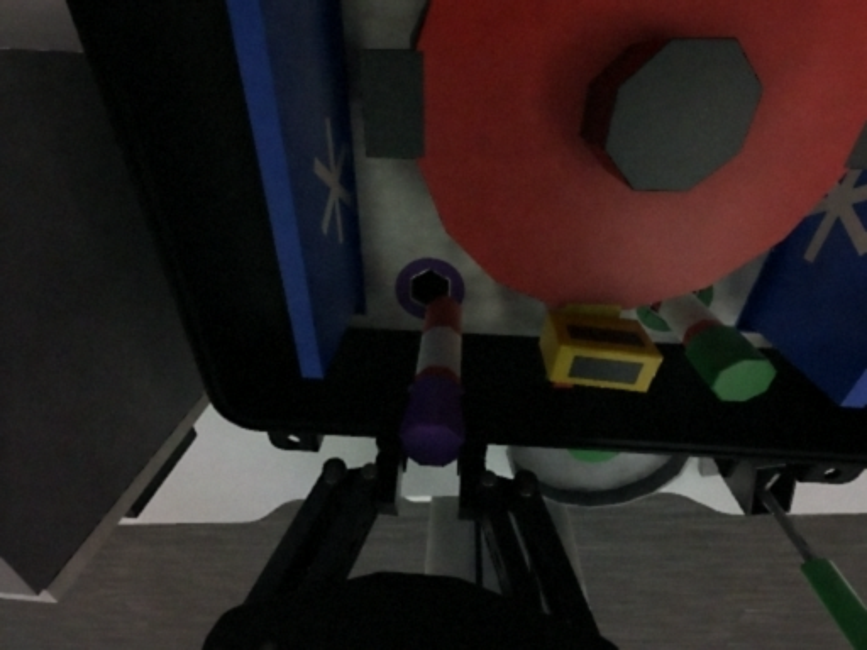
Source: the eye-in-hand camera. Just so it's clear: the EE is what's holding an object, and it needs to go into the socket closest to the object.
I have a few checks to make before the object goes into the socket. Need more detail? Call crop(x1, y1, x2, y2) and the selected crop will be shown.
crop(330, 240, 500, 410)
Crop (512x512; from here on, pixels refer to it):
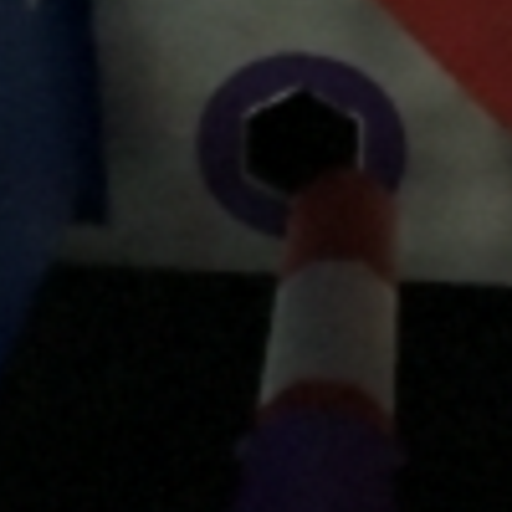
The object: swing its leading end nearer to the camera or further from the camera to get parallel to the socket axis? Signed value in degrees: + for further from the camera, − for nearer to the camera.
2
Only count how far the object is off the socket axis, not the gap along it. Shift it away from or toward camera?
Toward
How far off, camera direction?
1.9 mm too far from the camera.
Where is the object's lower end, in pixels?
(348, 186)
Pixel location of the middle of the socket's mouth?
(301, 152)
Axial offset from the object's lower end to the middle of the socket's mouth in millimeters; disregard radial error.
5.7 mm
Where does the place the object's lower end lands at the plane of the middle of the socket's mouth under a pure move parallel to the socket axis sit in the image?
(349, 169)
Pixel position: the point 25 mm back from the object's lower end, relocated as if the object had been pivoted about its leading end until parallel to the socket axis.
(340, 275)
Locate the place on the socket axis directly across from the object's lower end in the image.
(298, 169)
